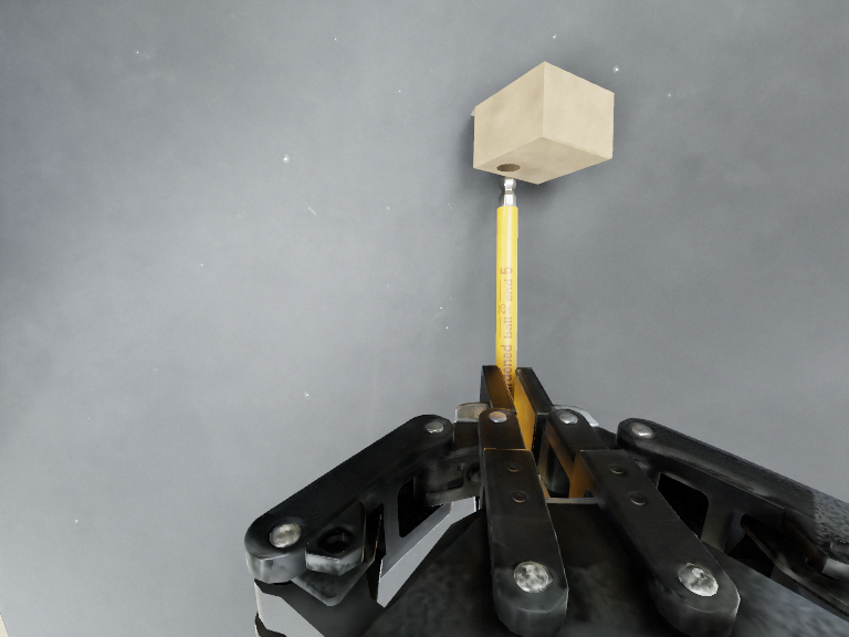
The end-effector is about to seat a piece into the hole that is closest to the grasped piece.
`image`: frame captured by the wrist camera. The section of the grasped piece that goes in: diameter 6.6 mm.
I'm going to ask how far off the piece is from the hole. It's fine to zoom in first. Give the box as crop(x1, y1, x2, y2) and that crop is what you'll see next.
crop(460, 140, 580, 260)
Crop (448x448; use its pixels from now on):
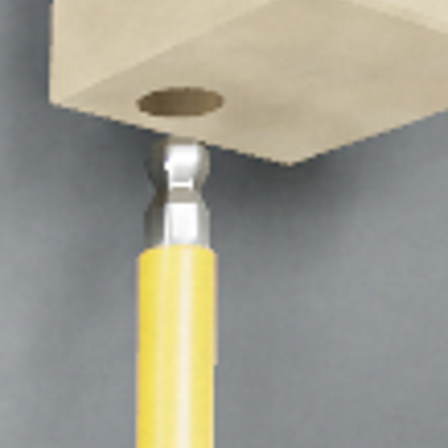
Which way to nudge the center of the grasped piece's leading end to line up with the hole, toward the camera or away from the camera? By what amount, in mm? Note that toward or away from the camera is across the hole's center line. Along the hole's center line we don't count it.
4.8 mm away
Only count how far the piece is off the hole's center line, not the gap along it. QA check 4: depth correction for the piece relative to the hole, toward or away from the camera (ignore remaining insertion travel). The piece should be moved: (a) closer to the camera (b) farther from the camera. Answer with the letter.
b
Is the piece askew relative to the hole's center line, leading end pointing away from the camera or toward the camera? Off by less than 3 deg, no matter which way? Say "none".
none
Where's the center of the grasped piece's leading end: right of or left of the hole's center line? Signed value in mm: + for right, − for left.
-0.2
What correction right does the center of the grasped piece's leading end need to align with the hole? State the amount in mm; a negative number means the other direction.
0.2
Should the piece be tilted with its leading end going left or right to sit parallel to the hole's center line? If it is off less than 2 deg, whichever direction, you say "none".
none
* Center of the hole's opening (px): [180, 103]
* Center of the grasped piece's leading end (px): [177, 143]
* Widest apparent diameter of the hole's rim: 89 px
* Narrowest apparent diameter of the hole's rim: 30 px
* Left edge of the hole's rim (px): [136, 104]
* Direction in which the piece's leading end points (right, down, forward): [0.01, -1.00, 0.02]
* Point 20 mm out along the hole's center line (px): [175, 292]
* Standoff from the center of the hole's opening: 5.8 mm
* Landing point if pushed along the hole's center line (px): [179, 87]
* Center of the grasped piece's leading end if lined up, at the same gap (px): [178, 157]
